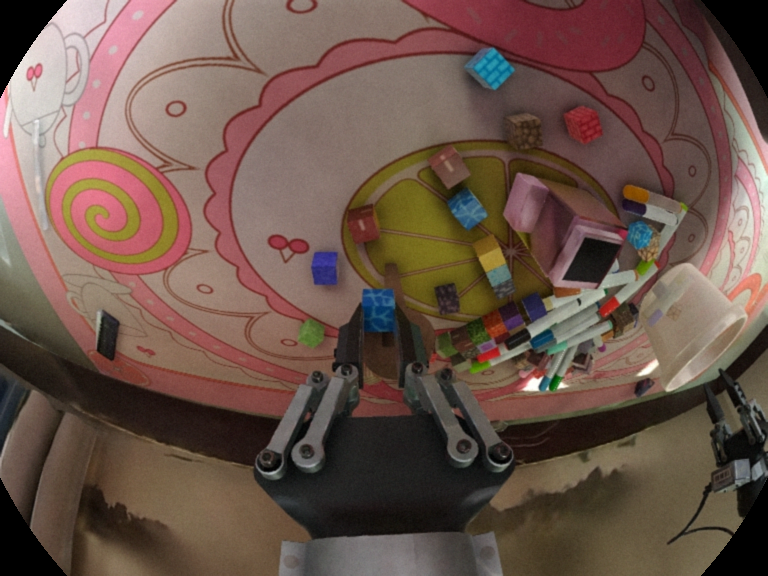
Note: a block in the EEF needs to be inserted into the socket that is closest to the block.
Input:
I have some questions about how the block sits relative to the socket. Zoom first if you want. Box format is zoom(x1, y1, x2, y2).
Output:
zoom(300, 270, 430, 400)
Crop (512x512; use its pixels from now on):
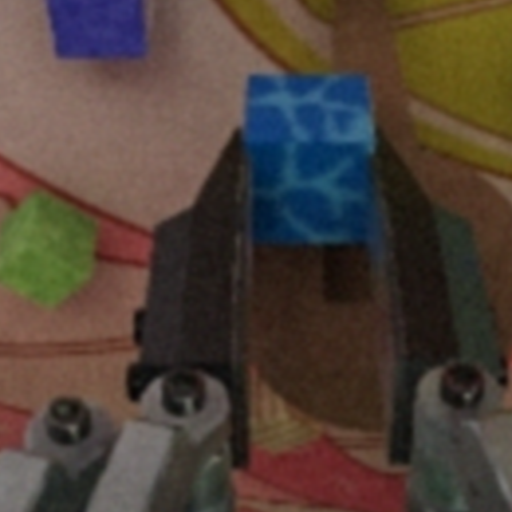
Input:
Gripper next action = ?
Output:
Tilt the block's rear end 11° toward the camera, pivoting on its leading end. Shift the block 13 mm right and 1 mm toward the camera. Then push it straight in.
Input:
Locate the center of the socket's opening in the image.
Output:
[384, 251]
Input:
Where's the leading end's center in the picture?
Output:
[307, 206]
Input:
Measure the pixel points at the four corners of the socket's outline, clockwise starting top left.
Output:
[319, 204], [440, 202], [453, 300], [324, 303]
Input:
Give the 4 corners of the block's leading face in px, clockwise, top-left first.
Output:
[249, 170], [364, 170], [371, 244], [245, 245]
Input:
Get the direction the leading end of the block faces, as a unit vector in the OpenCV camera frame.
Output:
[-0.02, 0.85, 0.53]
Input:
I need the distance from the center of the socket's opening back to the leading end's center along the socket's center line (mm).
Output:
10
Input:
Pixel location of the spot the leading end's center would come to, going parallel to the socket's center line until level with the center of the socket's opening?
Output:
[306, 242]
